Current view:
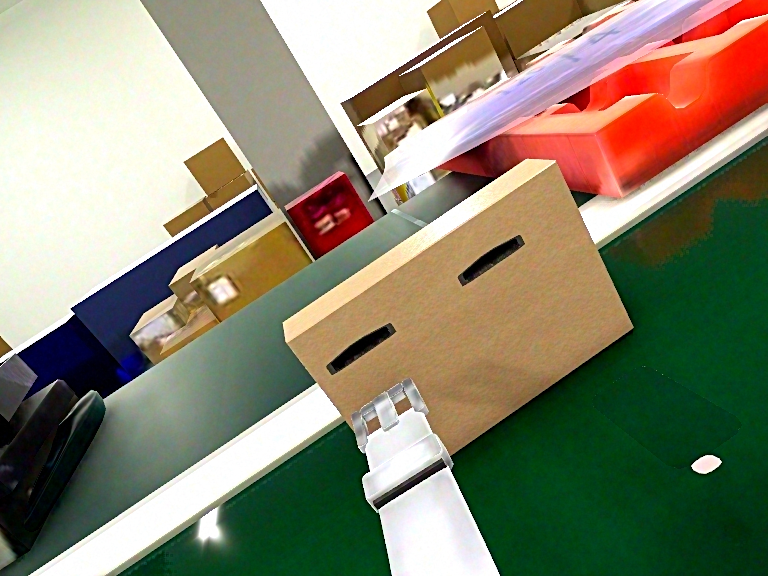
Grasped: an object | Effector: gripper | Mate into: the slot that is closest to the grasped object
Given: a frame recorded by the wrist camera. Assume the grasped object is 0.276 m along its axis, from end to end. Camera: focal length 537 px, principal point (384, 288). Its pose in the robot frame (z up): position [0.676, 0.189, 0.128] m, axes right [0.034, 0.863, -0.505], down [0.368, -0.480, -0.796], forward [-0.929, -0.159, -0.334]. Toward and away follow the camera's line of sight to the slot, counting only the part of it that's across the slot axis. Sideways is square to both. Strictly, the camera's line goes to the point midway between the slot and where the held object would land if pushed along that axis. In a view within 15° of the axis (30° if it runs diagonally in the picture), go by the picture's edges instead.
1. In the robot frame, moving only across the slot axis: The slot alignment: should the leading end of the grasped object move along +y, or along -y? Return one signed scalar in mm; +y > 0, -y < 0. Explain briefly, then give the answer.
Move right ≈ 1.0 mm, along [-0.22, 0.97, -0.12]
Move farther from the camera ≈ -4.7 mm, along [0.03, -0.11, -0.99]
y: 1.0 × 0.97 + -4.7 × -0.11 = 1.5 mm
So: 1.5
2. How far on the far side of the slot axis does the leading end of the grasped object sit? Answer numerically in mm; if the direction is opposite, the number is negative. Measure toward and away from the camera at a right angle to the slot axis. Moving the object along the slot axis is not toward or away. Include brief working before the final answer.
Leading end at (381, 396), slot at (360, 347)
Gap along the axis ≈ 27.6 mm
Pushed straight in, it lands at (363, 360)
Its miss has a component of 12.7 px farther from the camera
Scale that way ≈ 2.72 px/mm
Offset = 12.7 / 2.72 = 4.7 mm
So: 4.7
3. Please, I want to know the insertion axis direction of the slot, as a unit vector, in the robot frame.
[-0.97, -0.22, 0.00]
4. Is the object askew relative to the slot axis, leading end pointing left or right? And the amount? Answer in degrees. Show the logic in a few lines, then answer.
Leading end at (381, 396)
50 mm back along its center line: (416, 518)
If it were straight, that would be at (436, 505)
The difference has a component of 24.1 px left
At about 5.0 px/mm, that's 24.1 / 5.0 = 4.8 mm
Its rear end leans asin(4.8 / 50) = 6° that way, so its leading end points right
So: 6° right
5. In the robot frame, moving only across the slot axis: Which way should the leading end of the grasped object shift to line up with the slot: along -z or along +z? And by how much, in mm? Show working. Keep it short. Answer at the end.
Move right ≈ 1.0 mm, along [-0.22, 0.97, -0.12]
Move farther from the camera ≈ -4.7 mm, along [0.03, -0.11, -0.99]
z: 1.0 × -0.12 + -4.7 × -0.99 = 4.5 mm
So: 4.5 mm +z
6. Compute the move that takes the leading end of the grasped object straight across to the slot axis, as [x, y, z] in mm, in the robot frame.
[-0.3, 1.5, 4.5]
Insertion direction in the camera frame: [-0.23, -0.25, 0.94]
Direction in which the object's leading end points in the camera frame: [-0.14, -0.30, 0.94]
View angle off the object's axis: 30°
